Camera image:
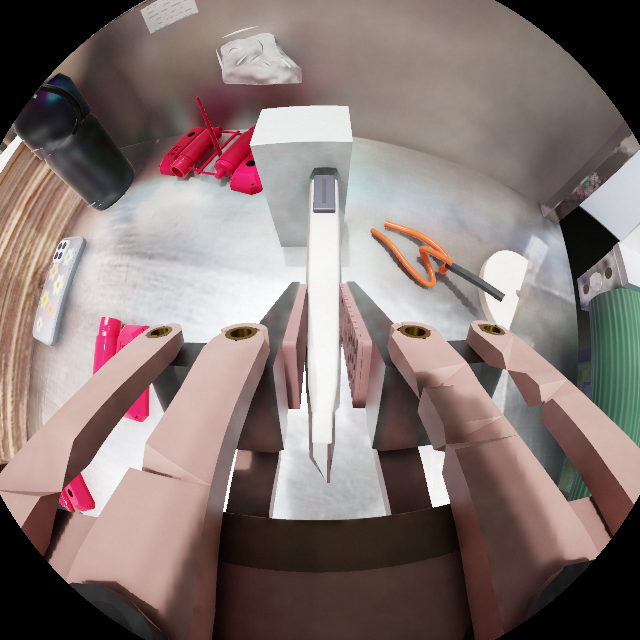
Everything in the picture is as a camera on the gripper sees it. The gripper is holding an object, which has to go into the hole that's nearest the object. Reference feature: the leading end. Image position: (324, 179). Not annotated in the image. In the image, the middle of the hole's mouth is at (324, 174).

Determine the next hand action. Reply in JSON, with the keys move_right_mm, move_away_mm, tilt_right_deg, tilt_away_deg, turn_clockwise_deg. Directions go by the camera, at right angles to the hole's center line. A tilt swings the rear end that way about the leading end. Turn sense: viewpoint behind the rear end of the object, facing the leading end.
{"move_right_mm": 0.6, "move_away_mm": -0.3, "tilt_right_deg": 0, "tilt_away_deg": 1, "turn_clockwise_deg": 0}
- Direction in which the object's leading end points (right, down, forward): [0.01, -0.97, 0.25]
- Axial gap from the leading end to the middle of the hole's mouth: 4.8 mm
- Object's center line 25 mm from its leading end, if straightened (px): (323, 211)
